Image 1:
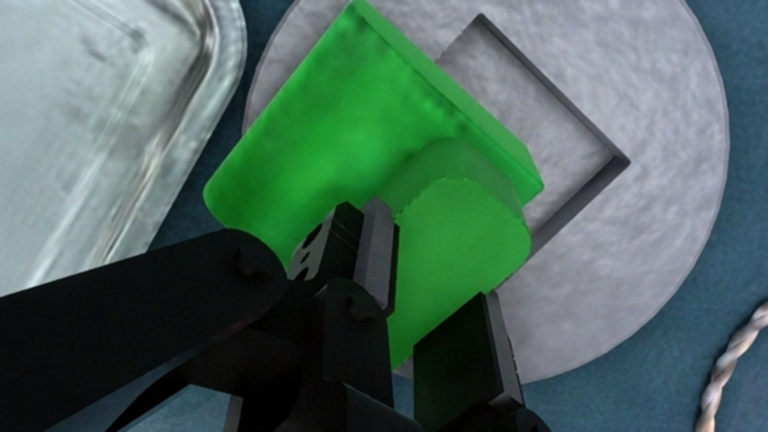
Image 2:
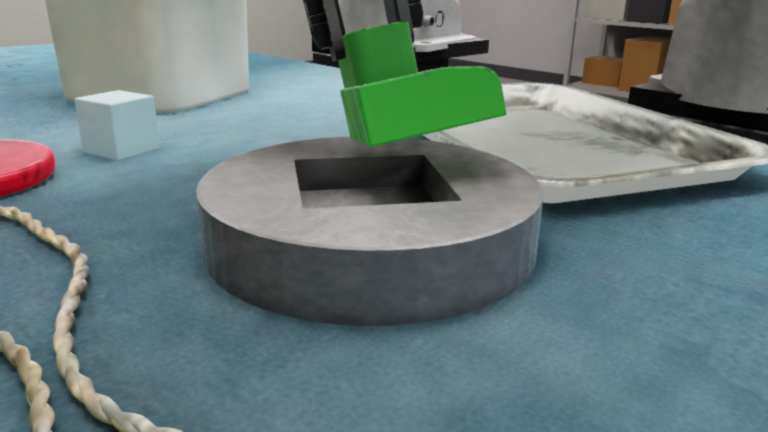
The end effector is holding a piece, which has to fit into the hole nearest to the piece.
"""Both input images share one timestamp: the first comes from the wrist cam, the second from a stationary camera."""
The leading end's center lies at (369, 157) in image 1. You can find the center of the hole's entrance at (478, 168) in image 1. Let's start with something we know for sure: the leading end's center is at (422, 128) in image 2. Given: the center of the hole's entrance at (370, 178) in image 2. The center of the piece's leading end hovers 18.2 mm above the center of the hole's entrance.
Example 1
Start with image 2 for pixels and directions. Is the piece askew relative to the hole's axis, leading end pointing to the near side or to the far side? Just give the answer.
Near side

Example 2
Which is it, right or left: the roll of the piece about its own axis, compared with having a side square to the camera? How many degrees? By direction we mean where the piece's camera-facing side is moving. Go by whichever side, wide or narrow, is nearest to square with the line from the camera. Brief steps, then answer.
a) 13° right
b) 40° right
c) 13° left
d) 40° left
Across its leading end, its midline runs from (359, 143) to (483, 113)
Square to the camera, that would run from (359, 141) to (486, 114)
So it's rolled about 13° right
Answer: a

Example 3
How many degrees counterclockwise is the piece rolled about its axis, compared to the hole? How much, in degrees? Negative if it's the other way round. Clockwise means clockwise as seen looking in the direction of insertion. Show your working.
Across its leading end, its midline runs from (359, 143) to (483, 113)
Matched to the hole, that would run from (359, 142) to (483, 113)
So it's rolled about 1° counterclockwise
Answer: 1

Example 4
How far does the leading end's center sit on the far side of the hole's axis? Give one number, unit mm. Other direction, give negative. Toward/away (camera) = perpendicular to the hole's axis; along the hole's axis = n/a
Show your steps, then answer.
Leading end at (422, 128), hole at (370, 178)
Gap along the axis ≈ 18.2 mm
Pushed straight in, it lands at (420, 164)
Its miss has a component of 15.4 px to the far side
Scale that way ≈ 0.64 px/mm
Offset = 15.4 / 0.64 = 24.1 mm
Answer: 24.1

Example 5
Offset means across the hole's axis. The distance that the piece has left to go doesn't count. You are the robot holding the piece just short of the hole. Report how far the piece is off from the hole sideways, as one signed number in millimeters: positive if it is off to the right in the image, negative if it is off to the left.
+23.7 mm

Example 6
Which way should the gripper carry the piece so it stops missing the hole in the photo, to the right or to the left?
It should carry it to the left.
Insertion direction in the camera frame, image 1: [0.06, -0.22, 0.97]
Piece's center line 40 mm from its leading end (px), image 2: (405, 44)
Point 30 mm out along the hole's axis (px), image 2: (371, 114)
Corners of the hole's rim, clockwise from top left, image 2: (294, 159), (423, 154), (462, 200), (302, 208)
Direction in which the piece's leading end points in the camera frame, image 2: [0.21, 0.95, 0.21]
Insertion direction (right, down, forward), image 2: [-0.02, 0.93, 0.37]
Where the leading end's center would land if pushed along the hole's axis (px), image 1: (374, 151)

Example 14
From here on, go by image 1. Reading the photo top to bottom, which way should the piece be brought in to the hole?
Toward the bottom
